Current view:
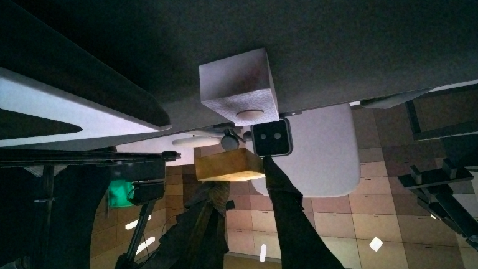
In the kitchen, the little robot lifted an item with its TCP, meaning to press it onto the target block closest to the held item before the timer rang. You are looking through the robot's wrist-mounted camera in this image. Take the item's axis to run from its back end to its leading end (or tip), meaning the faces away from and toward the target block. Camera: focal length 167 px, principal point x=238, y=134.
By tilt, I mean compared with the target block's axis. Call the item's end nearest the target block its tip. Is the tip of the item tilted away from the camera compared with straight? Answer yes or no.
yes
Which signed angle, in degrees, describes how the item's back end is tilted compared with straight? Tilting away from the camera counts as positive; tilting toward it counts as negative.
-8.4°
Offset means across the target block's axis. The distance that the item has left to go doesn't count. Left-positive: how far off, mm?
8.1 mm
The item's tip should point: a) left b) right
b
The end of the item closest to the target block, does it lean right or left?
It leans left.
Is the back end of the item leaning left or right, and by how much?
Right, 4.2°
